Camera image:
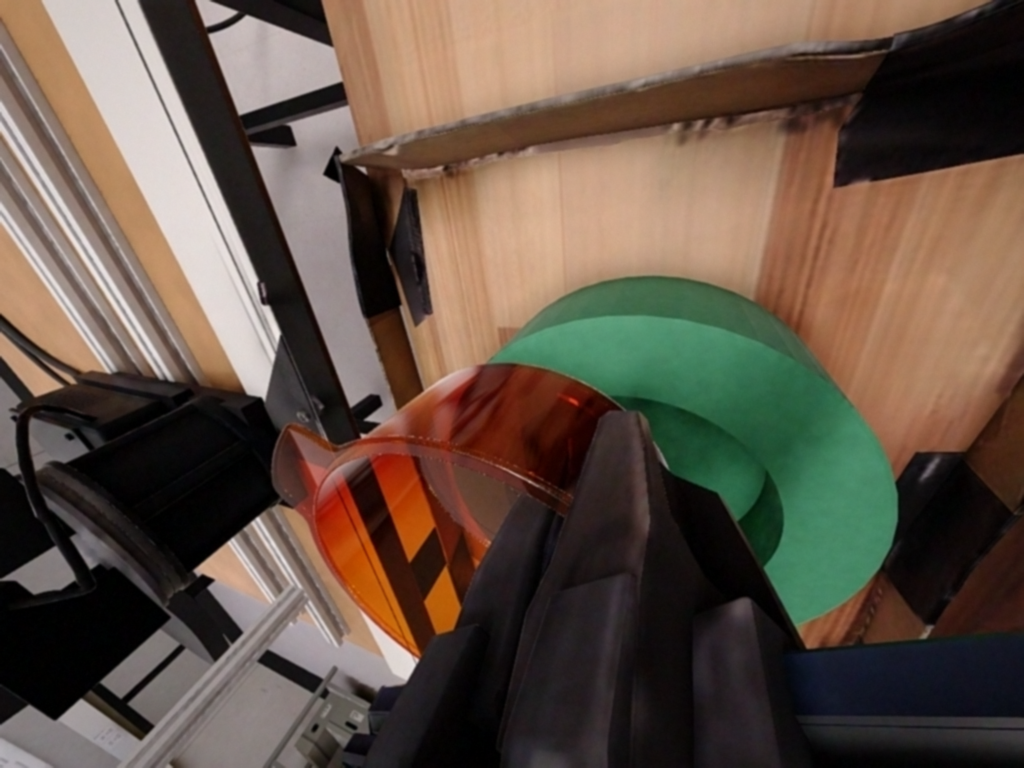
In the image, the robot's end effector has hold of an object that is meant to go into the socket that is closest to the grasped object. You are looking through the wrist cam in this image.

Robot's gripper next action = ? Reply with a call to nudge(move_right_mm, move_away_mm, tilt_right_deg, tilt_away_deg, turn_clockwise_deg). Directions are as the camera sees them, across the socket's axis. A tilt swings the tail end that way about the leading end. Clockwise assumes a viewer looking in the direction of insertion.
nudge(28.9, 10.1, 0, 0, 0)
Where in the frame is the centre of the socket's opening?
(623, 509)
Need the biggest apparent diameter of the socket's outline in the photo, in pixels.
286 px
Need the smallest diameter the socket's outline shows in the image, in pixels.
190 px
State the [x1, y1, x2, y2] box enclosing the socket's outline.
[503, 395, 783, 597]
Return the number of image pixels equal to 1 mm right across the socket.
3.4
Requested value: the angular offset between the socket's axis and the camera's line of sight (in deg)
47°
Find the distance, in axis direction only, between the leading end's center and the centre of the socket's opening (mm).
12.0 mm
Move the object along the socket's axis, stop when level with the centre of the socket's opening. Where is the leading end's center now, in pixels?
(541, 455)
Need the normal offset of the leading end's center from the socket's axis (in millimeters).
30.6 mm
